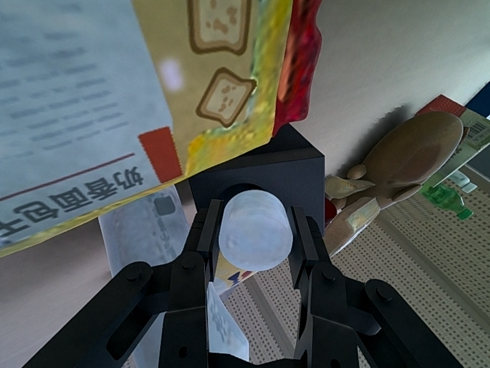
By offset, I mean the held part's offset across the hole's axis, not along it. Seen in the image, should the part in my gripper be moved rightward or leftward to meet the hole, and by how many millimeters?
Leftward, 6.0 mm

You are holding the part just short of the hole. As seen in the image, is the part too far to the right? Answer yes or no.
Yes
